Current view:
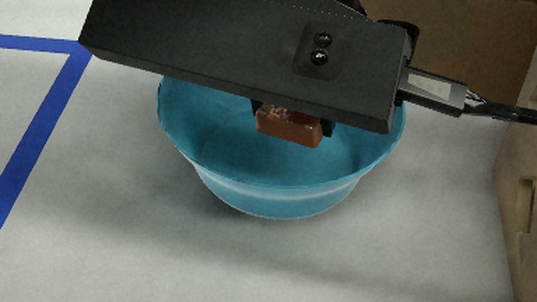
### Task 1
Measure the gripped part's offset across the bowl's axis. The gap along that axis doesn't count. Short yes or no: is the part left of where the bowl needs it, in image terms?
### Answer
No
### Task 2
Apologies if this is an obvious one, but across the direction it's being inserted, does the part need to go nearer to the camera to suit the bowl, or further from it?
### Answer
further
